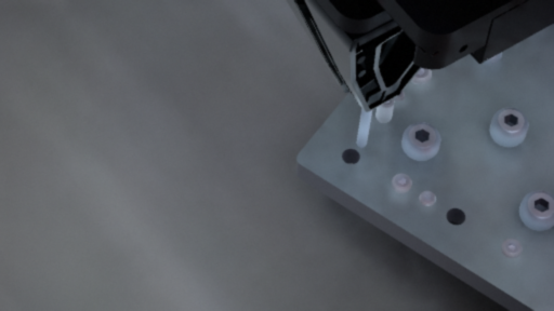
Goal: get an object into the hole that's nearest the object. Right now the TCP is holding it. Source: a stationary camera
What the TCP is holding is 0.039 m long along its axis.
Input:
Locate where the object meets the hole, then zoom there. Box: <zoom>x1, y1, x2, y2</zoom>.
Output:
<zoom>300, 100, 410, 210</zoom>
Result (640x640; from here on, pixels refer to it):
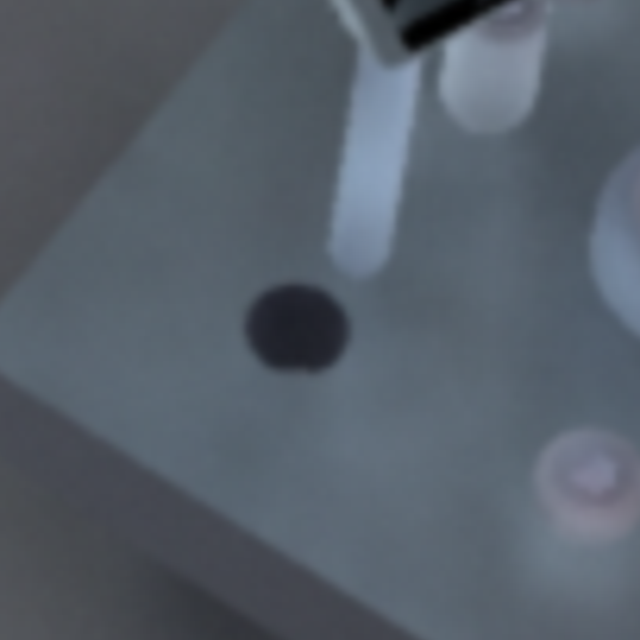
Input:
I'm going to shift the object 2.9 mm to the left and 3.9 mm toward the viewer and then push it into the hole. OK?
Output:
Yes. It's already straight, so go ahead.
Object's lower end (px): (358, 255)
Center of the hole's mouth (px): (297, 329)
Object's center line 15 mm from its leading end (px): (381, 109)
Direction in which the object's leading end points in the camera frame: [-0.03, 0.52, 0.85]
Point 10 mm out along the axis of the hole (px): (308, 233)
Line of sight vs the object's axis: 32°
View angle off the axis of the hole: 32°
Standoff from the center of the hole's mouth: 2.3 mm
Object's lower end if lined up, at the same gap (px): (299, 308)
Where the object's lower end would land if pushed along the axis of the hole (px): (355, 276)
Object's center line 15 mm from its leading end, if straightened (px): (377, 108)
